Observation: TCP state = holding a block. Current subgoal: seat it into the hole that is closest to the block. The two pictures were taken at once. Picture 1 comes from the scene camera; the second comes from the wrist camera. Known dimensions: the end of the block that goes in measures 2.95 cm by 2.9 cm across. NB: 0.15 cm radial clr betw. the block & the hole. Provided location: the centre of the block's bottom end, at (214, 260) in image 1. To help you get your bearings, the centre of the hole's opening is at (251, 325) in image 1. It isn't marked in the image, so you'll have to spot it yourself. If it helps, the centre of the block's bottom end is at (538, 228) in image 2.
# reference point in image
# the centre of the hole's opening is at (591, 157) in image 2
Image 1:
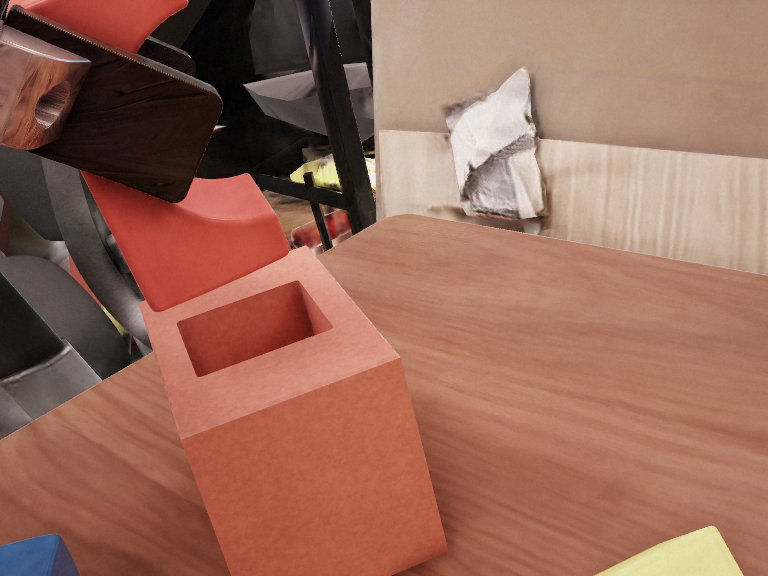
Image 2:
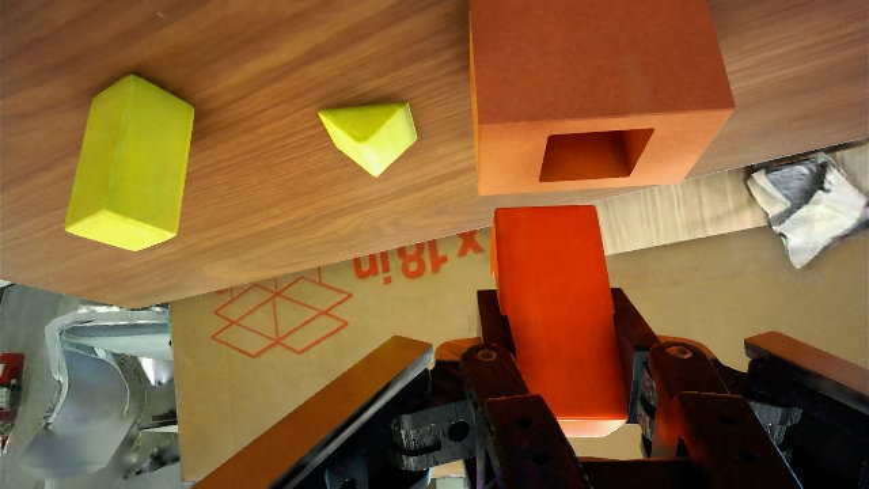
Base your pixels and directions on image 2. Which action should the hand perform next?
Tilt the block's back end 6.1 deg farther from the camera, pivoting on its leading end. Twist it 2.1 deg counterclockwise, as seen from its back end. Shift the block 19.3 mm right and 9.1 mm farther from the camera. Then slide it straight in.
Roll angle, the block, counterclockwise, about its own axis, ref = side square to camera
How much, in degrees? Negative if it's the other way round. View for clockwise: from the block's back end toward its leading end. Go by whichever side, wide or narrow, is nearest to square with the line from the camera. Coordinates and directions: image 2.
-10.2
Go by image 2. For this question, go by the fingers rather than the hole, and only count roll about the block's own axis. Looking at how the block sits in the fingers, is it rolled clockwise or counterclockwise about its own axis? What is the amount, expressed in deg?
0.2 deg counterclockwise
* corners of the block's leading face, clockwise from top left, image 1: (141, 264), (265, 210), (294, 256), (154, 318)
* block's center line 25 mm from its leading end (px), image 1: (163, 150)
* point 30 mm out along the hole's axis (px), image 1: (214, 208)
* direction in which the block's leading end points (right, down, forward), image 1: [0.31, 0.84, 0.45]
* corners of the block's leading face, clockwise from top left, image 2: (493, 205), (596, 202), (577, 247), (488, 250)
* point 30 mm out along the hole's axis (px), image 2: (604, 241)
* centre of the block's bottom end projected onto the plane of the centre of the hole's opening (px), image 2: (530, 153)
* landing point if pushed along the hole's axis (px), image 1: (249, 369)
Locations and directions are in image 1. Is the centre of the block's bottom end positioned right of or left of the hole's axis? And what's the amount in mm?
3.5 mm left
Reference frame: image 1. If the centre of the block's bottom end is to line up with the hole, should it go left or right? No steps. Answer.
right
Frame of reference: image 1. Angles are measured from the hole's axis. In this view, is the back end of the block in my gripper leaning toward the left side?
Yes
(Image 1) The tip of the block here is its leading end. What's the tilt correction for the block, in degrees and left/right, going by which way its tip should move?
6.0° left
